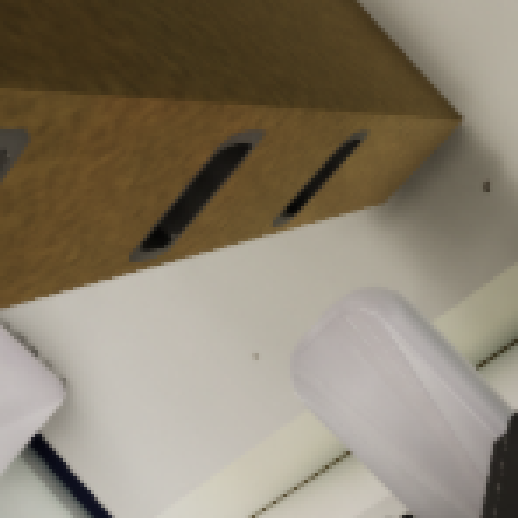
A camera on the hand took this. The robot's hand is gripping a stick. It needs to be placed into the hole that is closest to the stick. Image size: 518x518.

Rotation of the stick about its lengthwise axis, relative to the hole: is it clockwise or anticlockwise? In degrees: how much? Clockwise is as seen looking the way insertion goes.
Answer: 4.9° anticlockwise

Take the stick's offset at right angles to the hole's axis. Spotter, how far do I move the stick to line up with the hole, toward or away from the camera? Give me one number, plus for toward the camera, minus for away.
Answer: -11.8 mm

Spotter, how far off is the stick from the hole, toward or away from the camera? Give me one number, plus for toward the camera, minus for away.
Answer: +11.8 mm

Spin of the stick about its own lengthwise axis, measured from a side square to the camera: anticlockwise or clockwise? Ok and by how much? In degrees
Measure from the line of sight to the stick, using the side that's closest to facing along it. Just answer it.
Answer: 31.9° anticlockwise
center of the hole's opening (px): (195, 198)
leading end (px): (320, 317)
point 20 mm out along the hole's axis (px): (295, 301)
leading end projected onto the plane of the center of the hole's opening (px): (177, 171)
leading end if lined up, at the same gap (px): (321, 328)
